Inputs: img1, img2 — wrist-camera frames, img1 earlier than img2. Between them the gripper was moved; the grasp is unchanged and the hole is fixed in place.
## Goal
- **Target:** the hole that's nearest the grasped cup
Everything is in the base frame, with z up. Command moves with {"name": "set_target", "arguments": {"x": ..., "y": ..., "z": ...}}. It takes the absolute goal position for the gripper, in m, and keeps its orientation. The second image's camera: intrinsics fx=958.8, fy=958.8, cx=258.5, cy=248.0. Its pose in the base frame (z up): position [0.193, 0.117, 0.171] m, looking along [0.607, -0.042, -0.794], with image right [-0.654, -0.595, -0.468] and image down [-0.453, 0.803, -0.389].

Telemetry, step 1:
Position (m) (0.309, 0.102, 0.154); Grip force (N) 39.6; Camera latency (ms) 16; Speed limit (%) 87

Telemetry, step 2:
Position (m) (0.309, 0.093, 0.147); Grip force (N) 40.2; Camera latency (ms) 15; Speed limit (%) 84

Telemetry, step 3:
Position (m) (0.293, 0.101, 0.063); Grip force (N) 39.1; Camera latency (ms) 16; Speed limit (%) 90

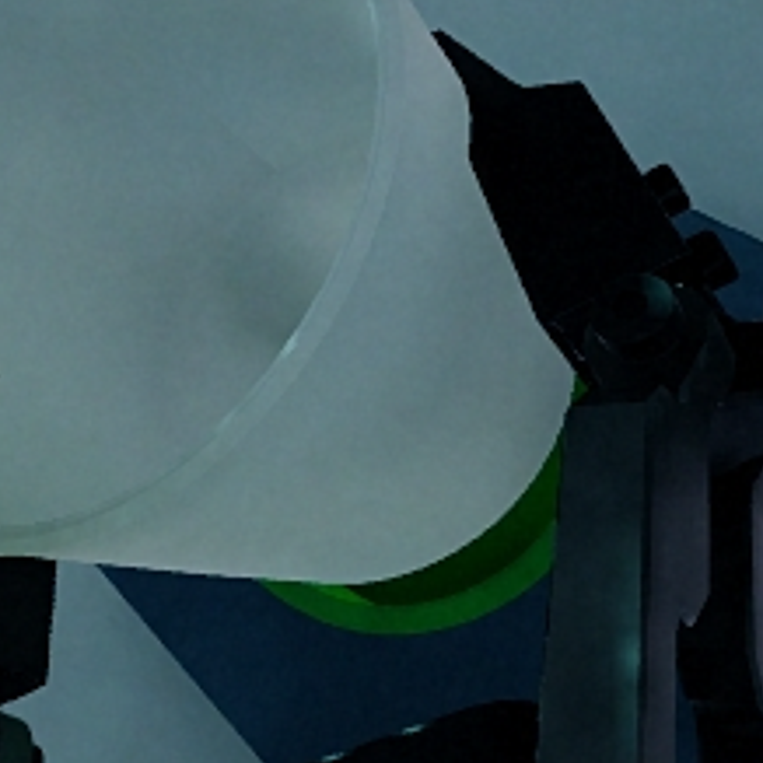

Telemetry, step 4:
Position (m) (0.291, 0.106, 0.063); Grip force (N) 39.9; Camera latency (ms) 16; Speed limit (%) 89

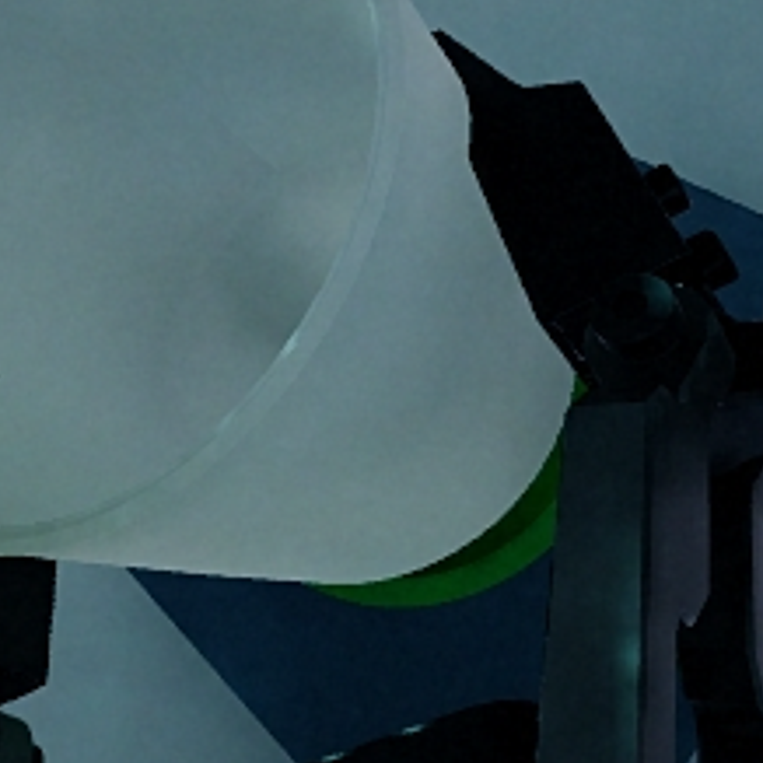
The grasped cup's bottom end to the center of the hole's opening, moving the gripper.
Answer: {"name": "set_target", "arguments": {"x": 0.298, "y": 0.104, "z": 0.032}}
